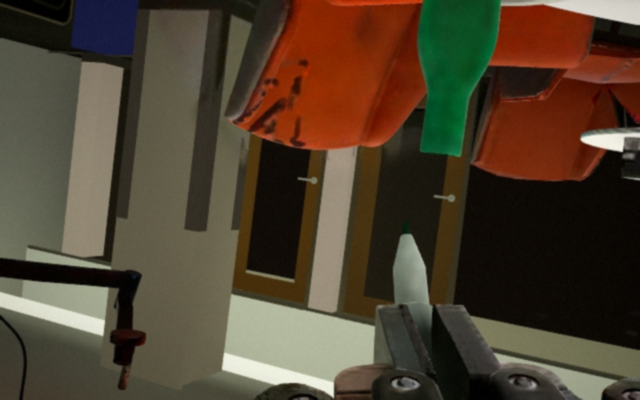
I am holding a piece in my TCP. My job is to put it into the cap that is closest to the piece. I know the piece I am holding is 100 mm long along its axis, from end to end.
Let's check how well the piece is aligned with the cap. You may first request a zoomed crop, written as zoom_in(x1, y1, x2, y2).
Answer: zoom_in(290, 80, 520, 310)
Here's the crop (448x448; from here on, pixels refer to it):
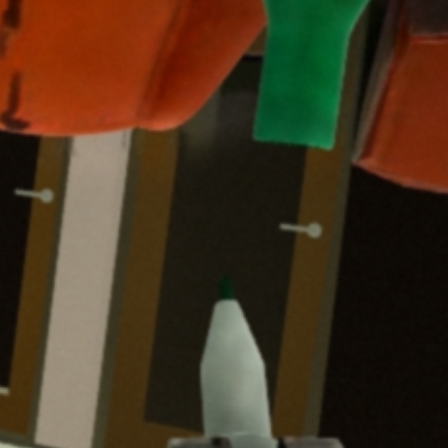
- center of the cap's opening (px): (292, 144)
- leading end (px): (223, 270)
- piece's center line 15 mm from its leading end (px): (232, 373)
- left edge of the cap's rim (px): (257, 139)
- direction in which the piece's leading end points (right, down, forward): [-0.02, -0.89, 0.45]
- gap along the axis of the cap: 18 mm
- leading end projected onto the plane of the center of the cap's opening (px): (242, 137)

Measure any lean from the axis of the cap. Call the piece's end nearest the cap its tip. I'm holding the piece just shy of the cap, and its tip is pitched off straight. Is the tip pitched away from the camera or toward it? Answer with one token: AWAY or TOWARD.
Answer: AWAY

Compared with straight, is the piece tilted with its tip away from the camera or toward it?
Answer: It's tilted with its tip away from the camera.

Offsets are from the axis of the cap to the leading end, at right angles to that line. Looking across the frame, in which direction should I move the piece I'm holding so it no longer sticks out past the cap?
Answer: To the right.

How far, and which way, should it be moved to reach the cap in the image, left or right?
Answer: 7 mm right

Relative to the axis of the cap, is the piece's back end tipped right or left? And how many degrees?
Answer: 12° right

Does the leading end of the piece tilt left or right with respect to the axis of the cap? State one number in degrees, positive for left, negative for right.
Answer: 12

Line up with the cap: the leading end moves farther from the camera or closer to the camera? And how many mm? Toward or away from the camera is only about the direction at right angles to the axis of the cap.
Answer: Unclear from this view: probably between 21 mm closer and 6 mm farther. A closer look or another angle would help.
